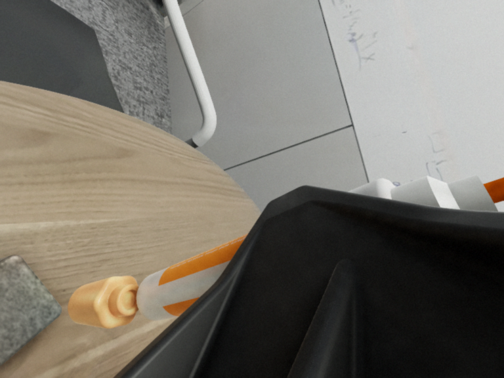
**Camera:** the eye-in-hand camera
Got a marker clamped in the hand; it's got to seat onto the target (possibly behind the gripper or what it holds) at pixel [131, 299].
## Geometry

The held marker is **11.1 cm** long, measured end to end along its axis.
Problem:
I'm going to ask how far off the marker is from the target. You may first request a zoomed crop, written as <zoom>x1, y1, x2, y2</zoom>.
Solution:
<zoom>70, 210, 230, 370</zoom>
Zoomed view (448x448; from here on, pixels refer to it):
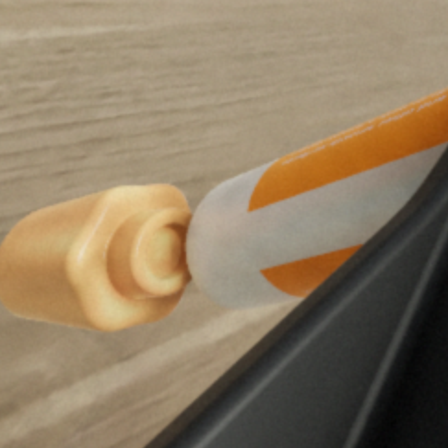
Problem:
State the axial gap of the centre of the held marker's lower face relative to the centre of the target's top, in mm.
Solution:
4.4 mm
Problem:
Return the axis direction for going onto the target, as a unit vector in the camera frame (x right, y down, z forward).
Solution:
[-0.85, 0.25, 0.46]
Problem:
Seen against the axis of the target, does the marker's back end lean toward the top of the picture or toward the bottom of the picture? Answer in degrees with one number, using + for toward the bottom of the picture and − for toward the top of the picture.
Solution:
-6
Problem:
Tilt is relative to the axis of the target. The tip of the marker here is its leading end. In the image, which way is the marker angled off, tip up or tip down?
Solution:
Tip down
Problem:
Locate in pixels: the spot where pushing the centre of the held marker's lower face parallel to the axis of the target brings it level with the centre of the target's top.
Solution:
(226, 242)
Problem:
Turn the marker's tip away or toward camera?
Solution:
toward
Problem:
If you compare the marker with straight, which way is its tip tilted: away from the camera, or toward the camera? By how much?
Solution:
Away from the camera, 12 degrees
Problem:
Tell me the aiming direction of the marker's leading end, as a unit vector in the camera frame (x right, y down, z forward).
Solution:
[-0.71, 0.39, 0.58]
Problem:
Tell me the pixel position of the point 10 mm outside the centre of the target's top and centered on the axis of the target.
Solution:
(222, 246)
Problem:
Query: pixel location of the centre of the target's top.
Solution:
(171, 251)
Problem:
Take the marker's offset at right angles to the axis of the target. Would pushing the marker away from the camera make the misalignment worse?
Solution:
Yes
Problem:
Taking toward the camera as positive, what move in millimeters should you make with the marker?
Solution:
8.6 mm
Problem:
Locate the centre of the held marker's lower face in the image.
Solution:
(247, 240)
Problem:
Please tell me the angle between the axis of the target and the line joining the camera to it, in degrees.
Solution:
35°
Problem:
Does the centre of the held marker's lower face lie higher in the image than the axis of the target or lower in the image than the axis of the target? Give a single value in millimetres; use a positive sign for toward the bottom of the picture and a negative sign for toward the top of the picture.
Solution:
-0.5
